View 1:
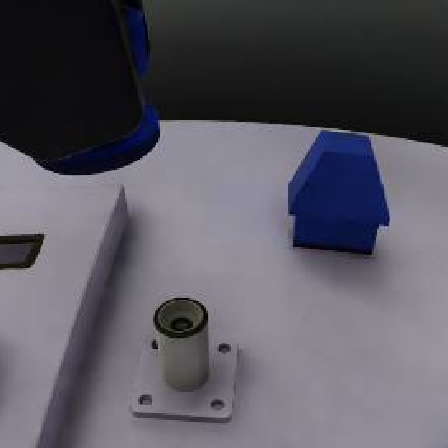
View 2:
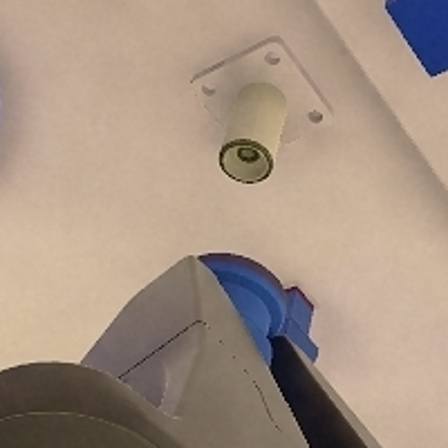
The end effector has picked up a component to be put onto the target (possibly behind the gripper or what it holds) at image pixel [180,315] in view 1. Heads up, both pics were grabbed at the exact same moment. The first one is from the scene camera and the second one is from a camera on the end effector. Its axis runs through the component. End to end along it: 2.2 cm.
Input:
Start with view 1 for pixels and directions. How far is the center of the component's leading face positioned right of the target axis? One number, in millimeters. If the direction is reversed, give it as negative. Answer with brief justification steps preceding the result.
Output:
Leading end at [95, 144], target at [180, 315]
Gap along the axis ≈ 31.8 mm
Pushed straight on, it lands at [133, 327]
Its miss has a component of 48.0 px left
Scale that way ≈ 6.55 px/mm
Offset = 48.0 / 6.55 = 7.3 mm
So: -7.3
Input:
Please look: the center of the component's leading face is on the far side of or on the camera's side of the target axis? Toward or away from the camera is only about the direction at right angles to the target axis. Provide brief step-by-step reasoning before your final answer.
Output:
View 1: leading end at [95, 144], target at [180, 315]
View 2: leading end at [232, 290], target at [245, 163]
Let g be the gap along the axis, d the offset away from view 1's camera, and s the offset to the right in view 1
s ≈ -7.3 mm
In view 1 it looks 20.7 mm out along the axis: 0.69 g + 0.73 d + 0.05 s = 20.7
In view 2 it looks 2.5 mm across the axis (right is positive): 0.88 d - 0.48 s = 2.5
Solving: g = 31.7 mm, d = -1.1 mm
So: Camera's side
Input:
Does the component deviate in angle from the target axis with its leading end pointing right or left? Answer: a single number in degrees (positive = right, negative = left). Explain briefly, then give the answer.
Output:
Leading end at [95, 144]
10 mm back along its center line: [80, 65]
If it were straight, that would be at [79, 64]
The difference has a component of 0.9 px right
At about 10.01 px/mm, that's 0.9 / 10.01 = 0.1 mm
Its tail end leans asin(0.1 / 10) = 1° that way, so its leading end points left
So: -1
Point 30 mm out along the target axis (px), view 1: [162, 143]
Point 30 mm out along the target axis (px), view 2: [206, 309]
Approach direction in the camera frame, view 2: [0.18, -0.71, 0.69]
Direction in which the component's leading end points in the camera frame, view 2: [0.19, -0.70, 0.68]
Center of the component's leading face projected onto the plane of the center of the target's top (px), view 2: [271, 133]
